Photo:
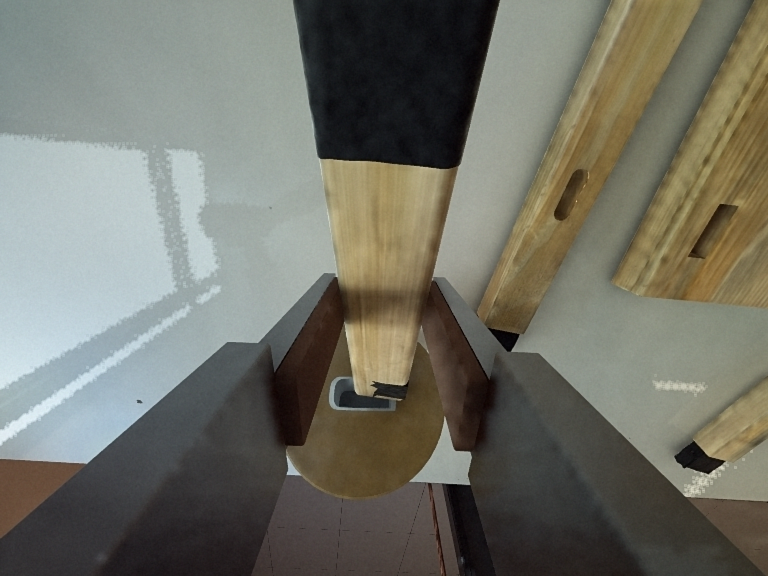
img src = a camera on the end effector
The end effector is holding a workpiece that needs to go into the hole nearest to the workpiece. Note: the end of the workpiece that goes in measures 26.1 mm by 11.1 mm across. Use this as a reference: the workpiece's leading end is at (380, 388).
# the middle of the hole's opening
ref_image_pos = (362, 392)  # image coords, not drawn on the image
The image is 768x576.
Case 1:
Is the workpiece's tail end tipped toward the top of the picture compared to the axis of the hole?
yes

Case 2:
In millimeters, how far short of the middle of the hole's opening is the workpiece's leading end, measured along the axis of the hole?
Hard to tell when looking along the axis: about 0 to 8 mm. A look from the side would settle it.

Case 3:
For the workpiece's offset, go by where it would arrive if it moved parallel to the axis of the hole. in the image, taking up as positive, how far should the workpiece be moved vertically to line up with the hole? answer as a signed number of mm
-1.4 mm

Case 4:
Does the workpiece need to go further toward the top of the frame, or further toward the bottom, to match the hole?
Further toward the bottom

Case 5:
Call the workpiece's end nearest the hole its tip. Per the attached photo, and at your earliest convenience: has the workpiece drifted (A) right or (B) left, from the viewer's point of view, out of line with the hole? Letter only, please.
A

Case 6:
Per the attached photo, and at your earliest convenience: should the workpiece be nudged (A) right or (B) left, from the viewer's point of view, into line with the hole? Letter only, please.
B

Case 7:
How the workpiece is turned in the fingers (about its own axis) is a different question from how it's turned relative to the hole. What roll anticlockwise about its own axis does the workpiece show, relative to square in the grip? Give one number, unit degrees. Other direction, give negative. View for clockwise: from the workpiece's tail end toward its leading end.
-6
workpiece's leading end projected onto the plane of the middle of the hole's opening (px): (380, 390)

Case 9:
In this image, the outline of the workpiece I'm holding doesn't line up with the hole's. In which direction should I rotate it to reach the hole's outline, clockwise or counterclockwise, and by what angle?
Counterclockwise, 7°.
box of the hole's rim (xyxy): [333, 378, 391, 408]
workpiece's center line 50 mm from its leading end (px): (382, 336)
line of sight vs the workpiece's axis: 21°
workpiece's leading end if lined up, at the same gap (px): (362, 391)
